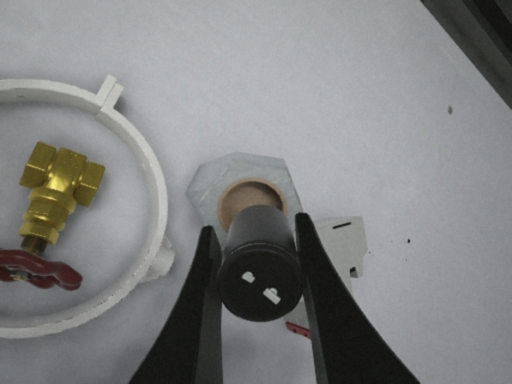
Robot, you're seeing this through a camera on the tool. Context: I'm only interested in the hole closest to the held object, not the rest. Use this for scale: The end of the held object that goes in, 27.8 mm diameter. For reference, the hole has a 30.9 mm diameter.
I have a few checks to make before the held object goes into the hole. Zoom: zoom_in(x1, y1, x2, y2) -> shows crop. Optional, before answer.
zoom_in(180, 150, 350, 320)
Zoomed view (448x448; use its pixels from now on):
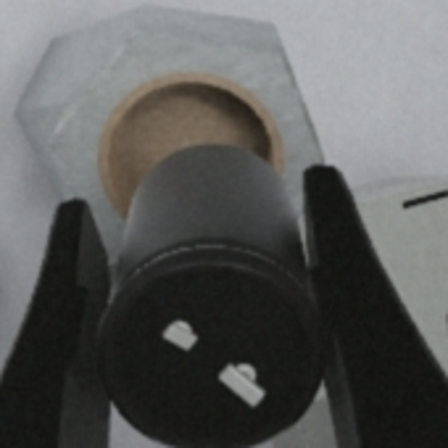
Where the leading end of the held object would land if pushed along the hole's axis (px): [213, 177]
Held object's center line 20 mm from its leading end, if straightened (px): [211, 274]
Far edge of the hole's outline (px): [187, 237]
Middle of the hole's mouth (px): [190, 161]

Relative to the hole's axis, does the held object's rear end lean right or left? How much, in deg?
0°
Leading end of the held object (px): [212, 218]

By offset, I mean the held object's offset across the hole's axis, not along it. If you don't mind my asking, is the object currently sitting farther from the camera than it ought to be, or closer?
farther

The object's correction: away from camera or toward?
Toward the camera.
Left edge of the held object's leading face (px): [130, 214]
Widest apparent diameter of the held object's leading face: 164 px
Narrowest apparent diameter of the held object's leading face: 151 px
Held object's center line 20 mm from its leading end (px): [212, 272]
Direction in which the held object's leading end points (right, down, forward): [0.02, -0.29, 0.96]
